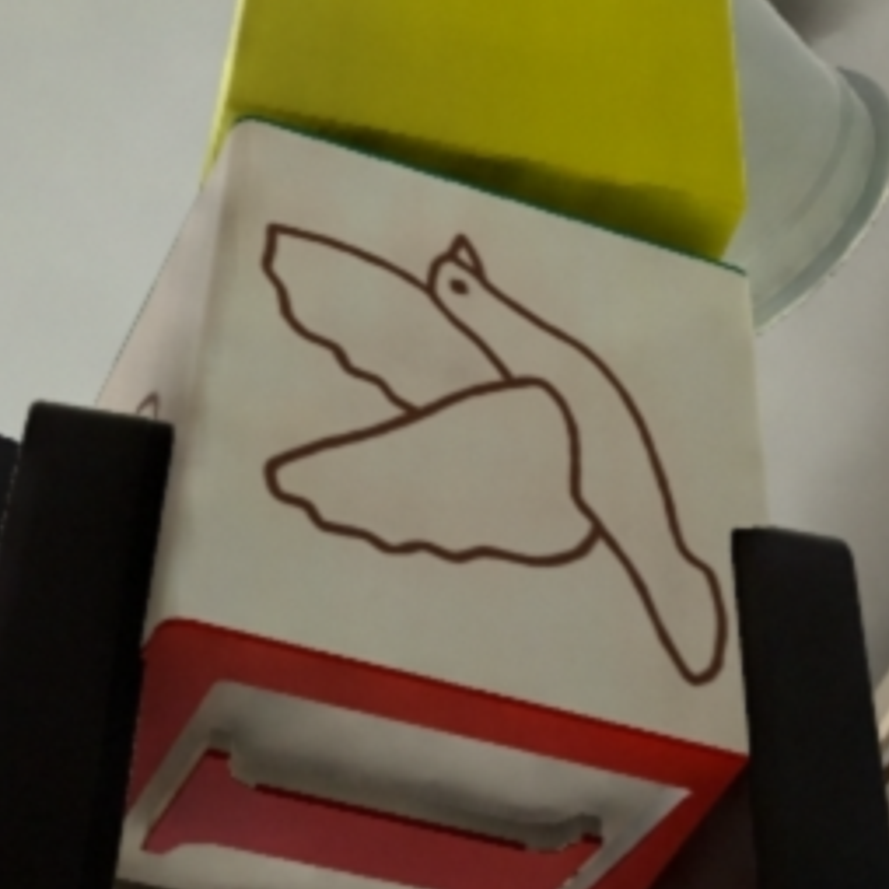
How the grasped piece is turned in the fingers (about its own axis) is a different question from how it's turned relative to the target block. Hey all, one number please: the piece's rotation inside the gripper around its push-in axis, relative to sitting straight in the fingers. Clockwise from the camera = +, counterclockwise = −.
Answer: 7.3°
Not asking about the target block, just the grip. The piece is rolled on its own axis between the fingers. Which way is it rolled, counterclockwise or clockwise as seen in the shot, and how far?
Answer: Clockwise, 7.3°
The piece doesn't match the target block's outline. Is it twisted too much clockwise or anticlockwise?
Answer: clockwise
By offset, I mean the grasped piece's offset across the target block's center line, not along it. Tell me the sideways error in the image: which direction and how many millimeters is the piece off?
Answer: Left, 2 mm
